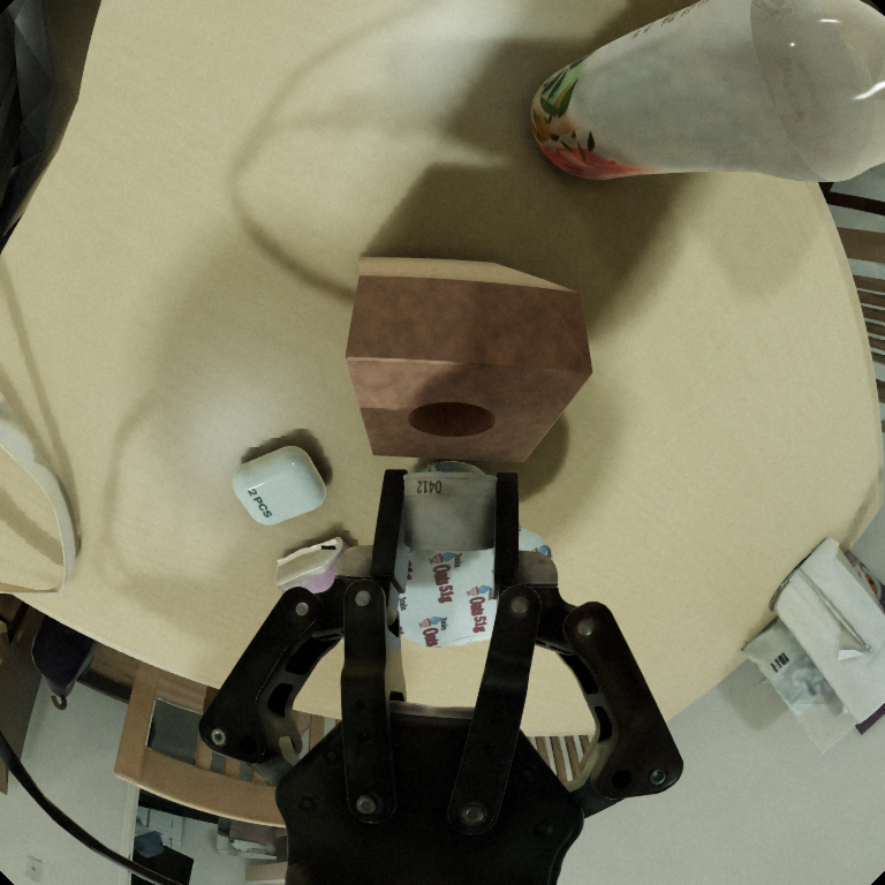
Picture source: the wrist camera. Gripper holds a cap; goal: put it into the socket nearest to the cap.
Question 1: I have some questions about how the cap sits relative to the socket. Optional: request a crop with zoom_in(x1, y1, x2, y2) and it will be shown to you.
zoom_in(270, 330, 580, 640)
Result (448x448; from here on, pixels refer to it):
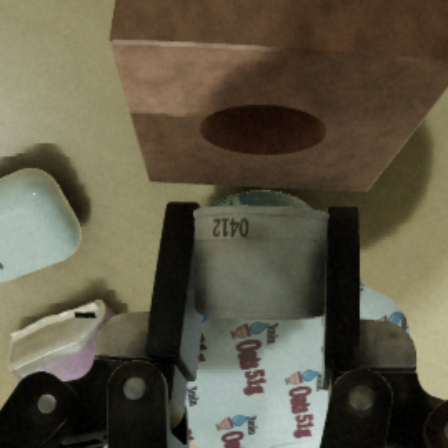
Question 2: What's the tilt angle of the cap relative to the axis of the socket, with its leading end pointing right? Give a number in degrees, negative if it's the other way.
0
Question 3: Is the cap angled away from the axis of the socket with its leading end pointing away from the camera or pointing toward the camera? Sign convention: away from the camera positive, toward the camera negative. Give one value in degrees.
-9
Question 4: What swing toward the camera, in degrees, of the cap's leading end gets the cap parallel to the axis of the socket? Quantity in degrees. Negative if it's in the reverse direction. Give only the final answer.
-9
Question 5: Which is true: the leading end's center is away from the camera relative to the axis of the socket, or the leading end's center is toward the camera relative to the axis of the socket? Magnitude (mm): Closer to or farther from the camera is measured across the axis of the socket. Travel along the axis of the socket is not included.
Toward, 10.7 mm
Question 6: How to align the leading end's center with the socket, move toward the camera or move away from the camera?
Away
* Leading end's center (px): (263, 214)
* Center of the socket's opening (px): (262, 132)
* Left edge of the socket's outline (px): (199, 130)
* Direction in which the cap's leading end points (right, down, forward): [0.03, -0.98, 0.19]
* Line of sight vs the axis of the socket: 67°
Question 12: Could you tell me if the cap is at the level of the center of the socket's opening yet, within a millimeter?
No
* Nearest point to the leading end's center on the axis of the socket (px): (260, 225)
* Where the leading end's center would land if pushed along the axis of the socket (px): (265, 115)
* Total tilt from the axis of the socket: 9°
